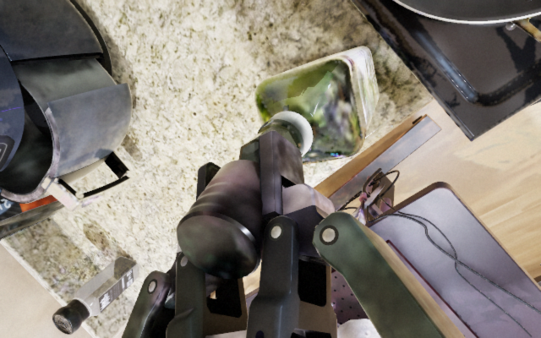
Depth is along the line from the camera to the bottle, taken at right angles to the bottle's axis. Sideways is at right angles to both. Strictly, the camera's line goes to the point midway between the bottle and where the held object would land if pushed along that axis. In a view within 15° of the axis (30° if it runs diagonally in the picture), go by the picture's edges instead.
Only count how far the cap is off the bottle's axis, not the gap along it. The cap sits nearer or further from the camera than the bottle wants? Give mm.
Nearer, 6 mm.
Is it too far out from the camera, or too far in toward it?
Too far in toward the camera, 6 mm.
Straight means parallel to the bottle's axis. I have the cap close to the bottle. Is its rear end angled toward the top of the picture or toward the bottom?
Bottom
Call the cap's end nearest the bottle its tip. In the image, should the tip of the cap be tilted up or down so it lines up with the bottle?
down
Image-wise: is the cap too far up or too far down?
Too far down
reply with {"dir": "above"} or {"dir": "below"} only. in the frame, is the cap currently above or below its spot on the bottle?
{"dir": "below"}
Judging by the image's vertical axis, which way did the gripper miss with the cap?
Down
